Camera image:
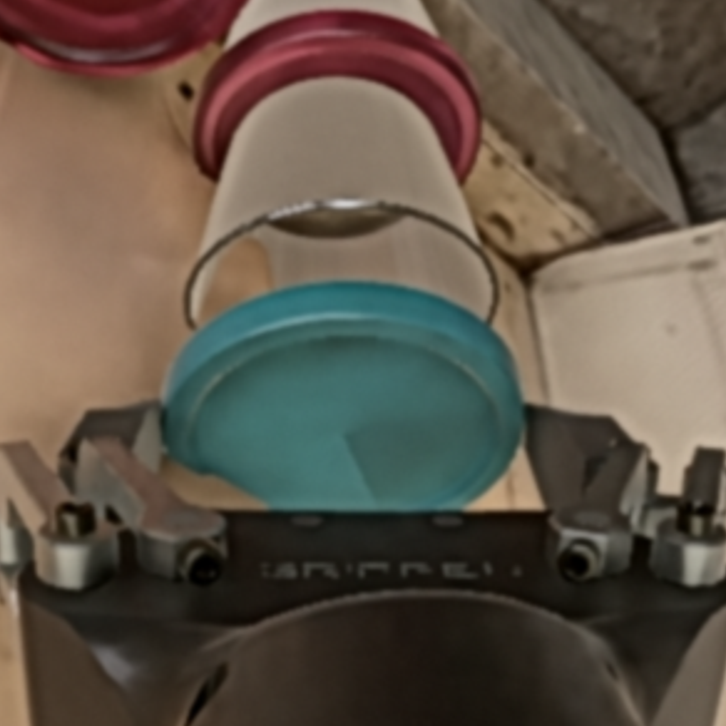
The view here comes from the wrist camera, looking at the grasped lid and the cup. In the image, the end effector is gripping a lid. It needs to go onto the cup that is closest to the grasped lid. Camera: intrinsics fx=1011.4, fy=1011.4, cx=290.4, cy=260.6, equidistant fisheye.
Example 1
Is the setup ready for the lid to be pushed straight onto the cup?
Not yet. Swing the lid's rear end 8 deg to the far side, pivoting on its leading end. Move the lid 0.9 mm right and 0.7 mm to the far side. Then guide it straight on.
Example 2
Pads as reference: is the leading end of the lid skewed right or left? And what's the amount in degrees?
0 deg
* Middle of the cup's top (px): (342, 313)
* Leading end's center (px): (343, 413)
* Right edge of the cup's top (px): (500, 304)
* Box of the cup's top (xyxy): [183, 203, 499, 398]
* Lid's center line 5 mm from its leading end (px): (343, 430)
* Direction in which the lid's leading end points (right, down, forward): [0.00, -0.67, 0.75]
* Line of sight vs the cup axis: 53 deg
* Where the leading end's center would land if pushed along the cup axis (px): (338, 311)
